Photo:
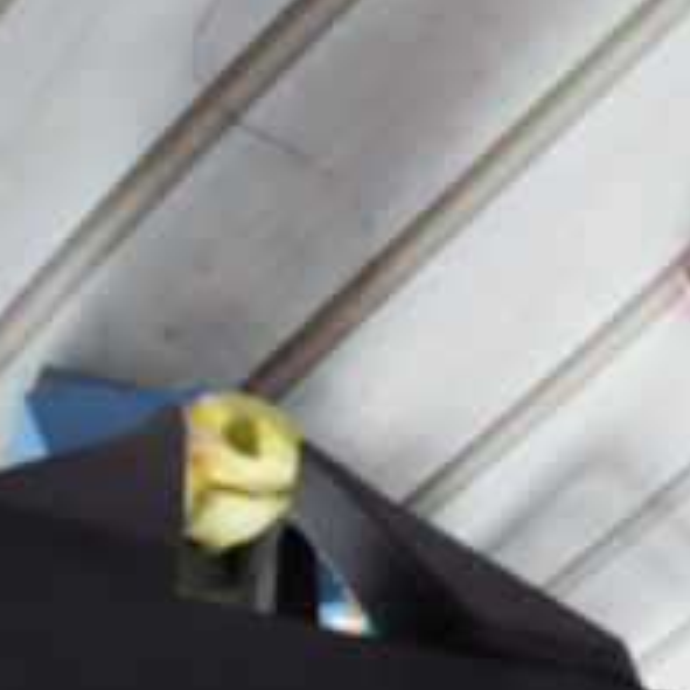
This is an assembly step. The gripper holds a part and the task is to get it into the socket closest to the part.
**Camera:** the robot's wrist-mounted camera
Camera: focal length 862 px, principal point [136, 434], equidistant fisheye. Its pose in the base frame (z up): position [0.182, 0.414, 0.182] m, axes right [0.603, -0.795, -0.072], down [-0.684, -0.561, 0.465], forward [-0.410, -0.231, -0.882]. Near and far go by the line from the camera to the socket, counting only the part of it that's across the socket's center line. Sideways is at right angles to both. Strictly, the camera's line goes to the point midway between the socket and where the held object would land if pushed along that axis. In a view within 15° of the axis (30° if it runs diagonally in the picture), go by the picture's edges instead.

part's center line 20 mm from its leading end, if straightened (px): [242, 444]
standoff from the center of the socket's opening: 2.7 mm
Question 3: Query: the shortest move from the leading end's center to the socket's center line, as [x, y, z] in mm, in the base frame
[-0.1, 0.5, -0.5]
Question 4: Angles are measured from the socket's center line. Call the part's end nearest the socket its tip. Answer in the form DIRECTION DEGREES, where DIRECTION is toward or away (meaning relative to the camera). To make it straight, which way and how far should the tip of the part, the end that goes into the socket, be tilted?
toward 3.3
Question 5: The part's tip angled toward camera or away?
away
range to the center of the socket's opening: 15.2 cm
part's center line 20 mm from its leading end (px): [241, 449]
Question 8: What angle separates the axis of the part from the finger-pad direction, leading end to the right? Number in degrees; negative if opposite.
-4.6
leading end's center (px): [198, 523]
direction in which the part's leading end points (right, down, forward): [-0.29, 0.66, 0.70]
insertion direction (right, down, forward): [-0.30, 0.70, 0.65]
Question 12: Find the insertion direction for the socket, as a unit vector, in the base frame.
[-0.92, -0.30, -0.23]
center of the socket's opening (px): [190, 530]
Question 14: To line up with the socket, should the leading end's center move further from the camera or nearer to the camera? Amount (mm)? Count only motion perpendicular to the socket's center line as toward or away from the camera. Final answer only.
further, 0.3 mm
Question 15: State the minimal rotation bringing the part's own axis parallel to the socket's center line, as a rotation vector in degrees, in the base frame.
[-1, 3, 0]
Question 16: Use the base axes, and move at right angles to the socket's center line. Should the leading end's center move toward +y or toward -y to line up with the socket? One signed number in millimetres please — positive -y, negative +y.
-0.5
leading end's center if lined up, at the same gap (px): [195, 520]
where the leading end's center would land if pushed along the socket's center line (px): [193, 533]
